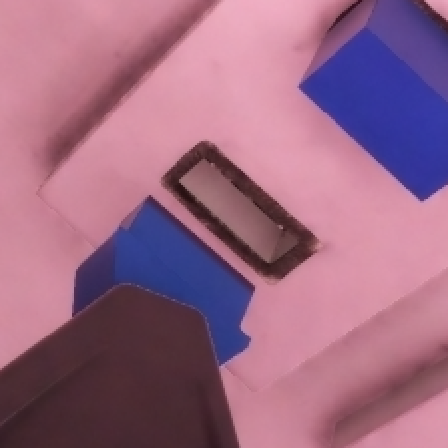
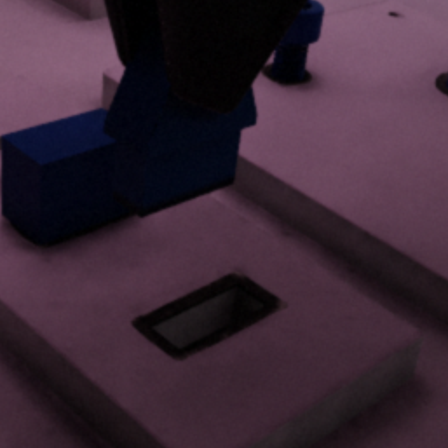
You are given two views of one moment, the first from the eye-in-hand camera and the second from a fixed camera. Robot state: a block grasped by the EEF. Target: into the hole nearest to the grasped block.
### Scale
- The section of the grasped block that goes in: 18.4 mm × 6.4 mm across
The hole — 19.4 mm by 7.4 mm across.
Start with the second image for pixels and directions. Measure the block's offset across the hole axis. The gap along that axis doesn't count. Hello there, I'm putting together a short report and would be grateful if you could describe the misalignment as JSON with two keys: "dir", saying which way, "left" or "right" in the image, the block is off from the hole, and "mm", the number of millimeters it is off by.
{"dir": "left", "mm": 7.4}
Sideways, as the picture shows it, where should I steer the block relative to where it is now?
Further right
